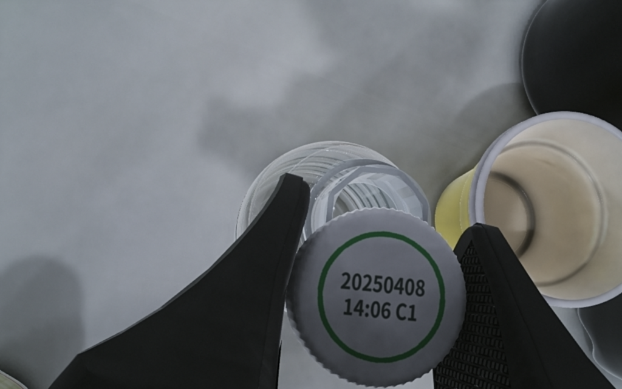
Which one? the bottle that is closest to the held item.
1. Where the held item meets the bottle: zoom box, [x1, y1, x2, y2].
[140, 39, 490, 389]
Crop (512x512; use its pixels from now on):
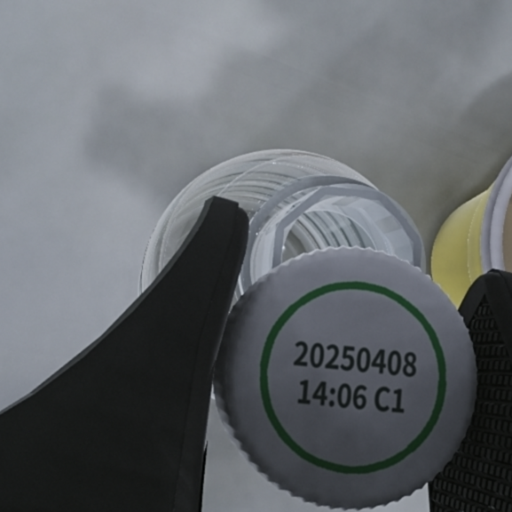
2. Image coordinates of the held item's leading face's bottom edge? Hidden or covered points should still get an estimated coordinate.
(332, 496)
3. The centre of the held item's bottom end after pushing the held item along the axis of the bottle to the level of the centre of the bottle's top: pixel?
(297, 365)
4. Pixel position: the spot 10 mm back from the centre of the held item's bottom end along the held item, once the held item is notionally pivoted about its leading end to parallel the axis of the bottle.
(348, 378)
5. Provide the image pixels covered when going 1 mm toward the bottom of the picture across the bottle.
6.4
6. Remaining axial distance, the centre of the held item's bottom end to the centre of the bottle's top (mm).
Unclear from nearly end-on: probably 16 to 32 mm. A look from the side would help.
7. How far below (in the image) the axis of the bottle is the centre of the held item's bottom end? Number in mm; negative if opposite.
16
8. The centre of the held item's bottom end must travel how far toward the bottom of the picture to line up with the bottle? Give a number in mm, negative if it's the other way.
-16
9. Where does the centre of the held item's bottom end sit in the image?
(331, 373)
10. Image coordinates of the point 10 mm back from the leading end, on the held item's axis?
(346, 375)
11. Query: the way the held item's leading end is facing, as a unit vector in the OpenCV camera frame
[-0.11, 0.12, 0.99]
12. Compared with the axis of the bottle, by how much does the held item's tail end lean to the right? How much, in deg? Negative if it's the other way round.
-1
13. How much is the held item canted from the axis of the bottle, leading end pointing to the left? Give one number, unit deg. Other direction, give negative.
-1
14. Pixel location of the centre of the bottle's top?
(348, 263)
